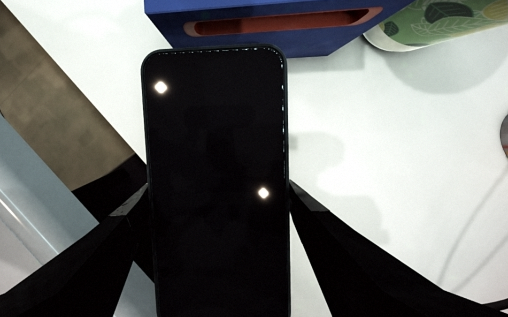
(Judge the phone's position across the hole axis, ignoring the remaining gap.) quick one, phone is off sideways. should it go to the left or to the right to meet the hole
to the right
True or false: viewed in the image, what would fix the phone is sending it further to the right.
True
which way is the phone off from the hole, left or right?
left
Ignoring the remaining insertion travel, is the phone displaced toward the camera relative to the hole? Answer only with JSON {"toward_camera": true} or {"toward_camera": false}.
{"toward_camera": false}
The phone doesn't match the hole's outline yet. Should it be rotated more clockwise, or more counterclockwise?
It should be rotated more counterclockwise.
